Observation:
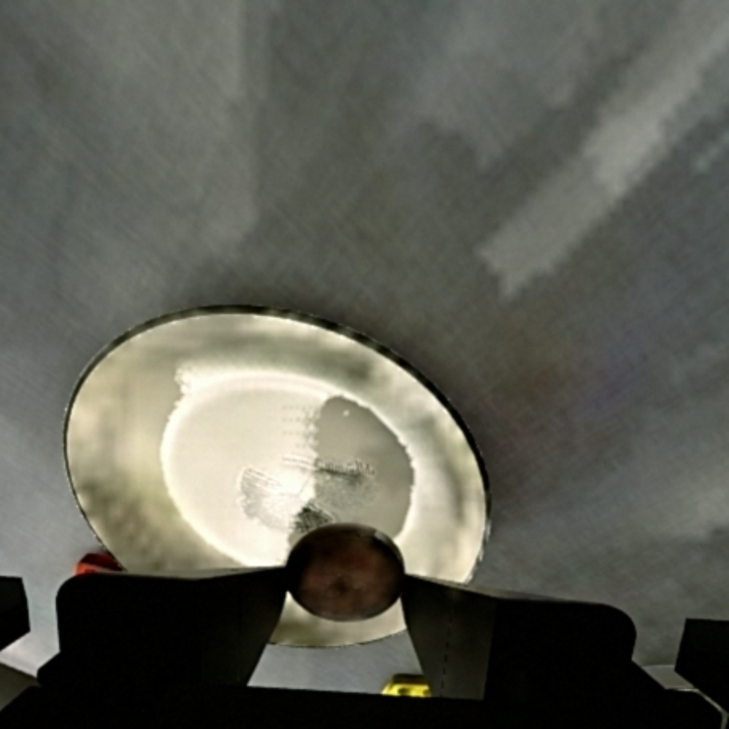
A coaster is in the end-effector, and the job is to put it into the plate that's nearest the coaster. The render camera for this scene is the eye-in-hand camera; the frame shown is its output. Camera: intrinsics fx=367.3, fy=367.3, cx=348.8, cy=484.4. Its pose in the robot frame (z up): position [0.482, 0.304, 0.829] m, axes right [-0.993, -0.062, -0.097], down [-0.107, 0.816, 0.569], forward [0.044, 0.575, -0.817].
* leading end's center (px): x=345, y=568
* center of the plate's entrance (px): x=274, y=531
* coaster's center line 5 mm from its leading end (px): x=345, y=576
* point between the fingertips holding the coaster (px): x=348, y=579
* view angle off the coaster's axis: 40 deg
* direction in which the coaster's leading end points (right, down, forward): [0.02, -0.46, 0.89]
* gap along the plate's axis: 14.2 mm
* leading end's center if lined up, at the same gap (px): x=265, y=554
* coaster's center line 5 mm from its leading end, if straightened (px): x=344, y=577
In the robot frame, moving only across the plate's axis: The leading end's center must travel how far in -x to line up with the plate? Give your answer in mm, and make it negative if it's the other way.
-32.5
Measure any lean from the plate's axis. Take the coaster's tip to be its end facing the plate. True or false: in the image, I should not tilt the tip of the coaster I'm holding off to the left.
True
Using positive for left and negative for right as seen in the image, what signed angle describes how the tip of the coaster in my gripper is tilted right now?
2°
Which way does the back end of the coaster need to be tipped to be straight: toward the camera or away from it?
The back end needs to be tipped away from the camera.
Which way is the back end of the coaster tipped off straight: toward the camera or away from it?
The back end is tipped toward the camera.
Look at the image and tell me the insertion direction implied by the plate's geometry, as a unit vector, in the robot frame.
[0.00, 0.00, -1.00]
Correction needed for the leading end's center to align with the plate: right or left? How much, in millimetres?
left, 32.4 mm
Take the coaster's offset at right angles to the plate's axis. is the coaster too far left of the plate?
no
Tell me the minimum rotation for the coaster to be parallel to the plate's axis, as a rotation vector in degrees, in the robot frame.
[-8, 4, 0]
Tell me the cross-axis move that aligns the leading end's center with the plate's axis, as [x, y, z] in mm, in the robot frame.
[32.5, -2.2, 0.0]
